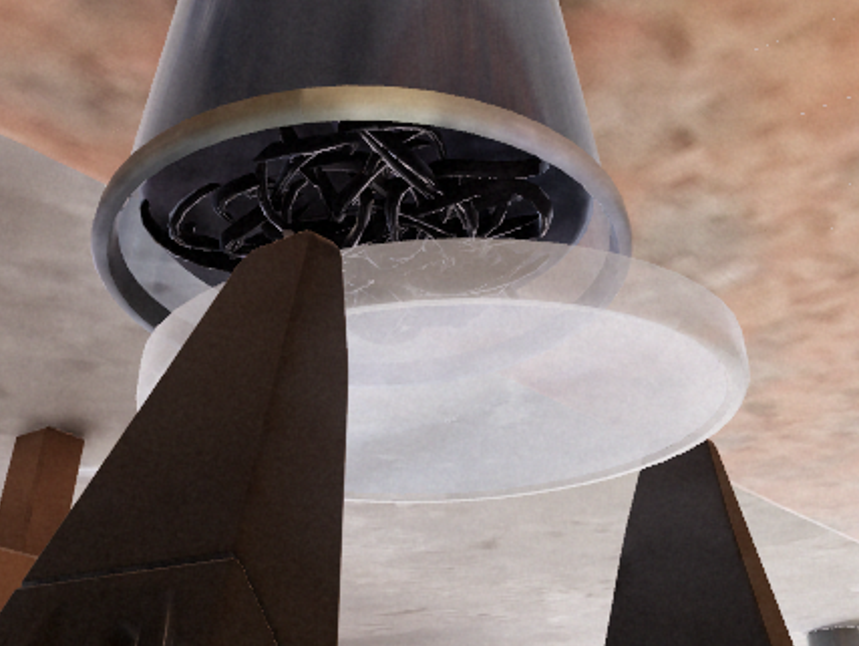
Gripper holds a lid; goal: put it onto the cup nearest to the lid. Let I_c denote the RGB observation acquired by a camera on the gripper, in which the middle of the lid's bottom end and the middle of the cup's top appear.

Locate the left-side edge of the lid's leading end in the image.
(149, 390)
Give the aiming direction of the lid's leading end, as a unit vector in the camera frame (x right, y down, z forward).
[-0.06, -0.86, 0.50]
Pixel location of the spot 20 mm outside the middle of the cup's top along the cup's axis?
(369, 405)
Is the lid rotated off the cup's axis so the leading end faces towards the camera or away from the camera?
towards
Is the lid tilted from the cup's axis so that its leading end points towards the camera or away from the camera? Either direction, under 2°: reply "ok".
towards
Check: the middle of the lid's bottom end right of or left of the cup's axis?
right
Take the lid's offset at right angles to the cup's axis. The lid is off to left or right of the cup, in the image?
Right
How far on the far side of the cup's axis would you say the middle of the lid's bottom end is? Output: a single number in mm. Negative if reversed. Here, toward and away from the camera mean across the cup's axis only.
0.0
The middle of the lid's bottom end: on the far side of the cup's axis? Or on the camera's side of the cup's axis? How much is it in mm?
0.0 mm
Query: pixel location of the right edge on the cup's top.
(632, 276)
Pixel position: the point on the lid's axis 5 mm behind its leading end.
(449, 416)
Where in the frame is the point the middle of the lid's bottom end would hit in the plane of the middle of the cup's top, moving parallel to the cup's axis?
(444, 280)
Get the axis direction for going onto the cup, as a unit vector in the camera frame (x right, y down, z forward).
[-0.06, -0.83, 0.55]
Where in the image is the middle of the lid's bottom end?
(448, 382)
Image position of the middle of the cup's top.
(371, 281)
